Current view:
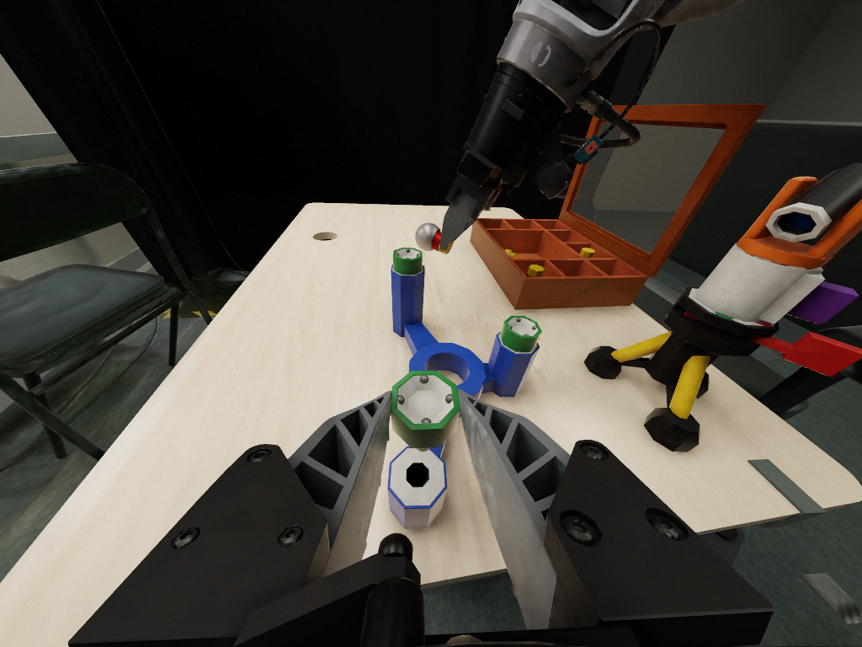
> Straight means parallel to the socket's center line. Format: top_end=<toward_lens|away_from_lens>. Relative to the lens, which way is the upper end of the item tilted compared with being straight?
top_end=toward_lens
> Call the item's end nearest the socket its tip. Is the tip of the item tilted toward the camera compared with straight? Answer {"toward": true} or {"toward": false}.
{"toward": false}
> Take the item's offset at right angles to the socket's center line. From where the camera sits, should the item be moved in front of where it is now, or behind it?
in front
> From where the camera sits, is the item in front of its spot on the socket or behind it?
behind
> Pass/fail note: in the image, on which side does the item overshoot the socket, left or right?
Right
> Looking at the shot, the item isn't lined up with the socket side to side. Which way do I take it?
Left
